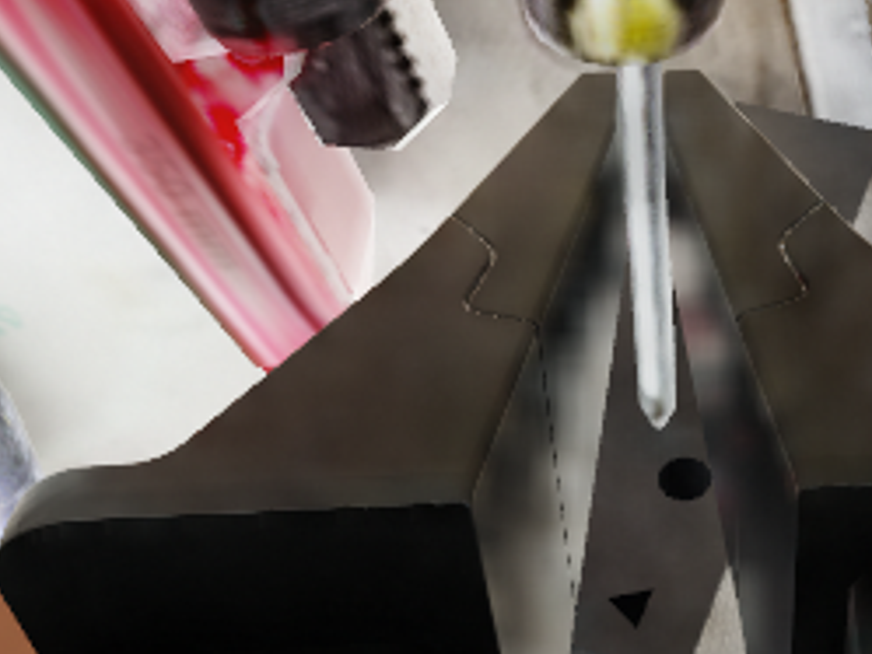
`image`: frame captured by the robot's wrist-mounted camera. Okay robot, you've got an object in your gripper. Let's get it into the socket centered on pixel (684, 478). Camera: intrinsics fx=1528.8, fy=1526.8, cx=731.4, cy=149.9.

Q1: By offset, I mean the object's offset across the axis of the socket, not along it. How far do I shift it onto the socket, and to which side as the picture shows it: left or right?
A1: 2.7 mm to the right
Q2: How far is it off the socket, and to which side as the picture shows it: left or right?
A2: 2.7 mm to the left
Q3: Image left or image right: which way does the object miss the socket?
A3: Image left
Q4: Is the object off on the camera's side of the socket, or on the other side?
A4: the other side
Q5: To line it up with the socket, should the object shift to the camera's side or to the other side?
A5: the camera's side
